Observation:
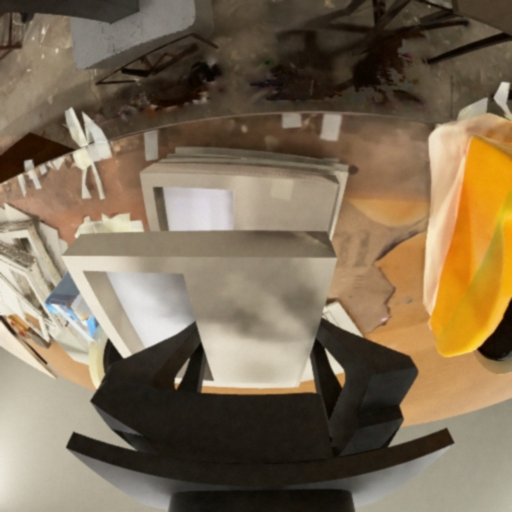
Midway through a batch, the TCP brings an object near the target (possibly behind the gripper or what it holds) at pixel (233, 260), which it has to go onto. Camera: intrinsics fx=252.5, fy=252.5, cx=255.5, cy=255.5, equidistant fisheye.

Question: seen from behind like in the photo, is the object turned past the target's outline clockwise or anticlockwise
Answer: anticlockwise
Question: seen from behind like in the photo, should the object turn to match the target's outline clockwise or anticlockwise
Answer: clockwise
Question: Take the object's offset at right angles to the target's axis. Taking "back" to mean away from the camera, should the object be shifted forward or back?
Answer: forward
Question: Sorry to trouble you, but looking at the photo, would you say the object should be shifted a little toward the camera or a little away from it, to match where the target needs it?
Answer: toward
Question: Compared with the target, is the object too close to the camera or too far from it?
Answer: Too far
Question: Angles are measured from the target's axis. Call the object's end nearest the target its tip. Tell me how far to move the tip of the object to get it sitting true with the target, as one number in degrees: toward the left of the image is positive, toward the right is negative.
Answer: -7.0°
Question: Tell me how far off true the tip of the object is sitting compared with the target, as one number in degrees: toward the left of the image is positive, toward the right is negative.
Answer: 7.0°
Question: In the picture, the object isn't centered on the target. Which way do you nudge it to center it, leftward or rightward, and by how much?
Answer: Rightward, 5 mm
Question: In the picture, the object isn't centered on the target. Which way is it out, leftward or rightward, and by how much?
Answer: Leftward, 5 mm
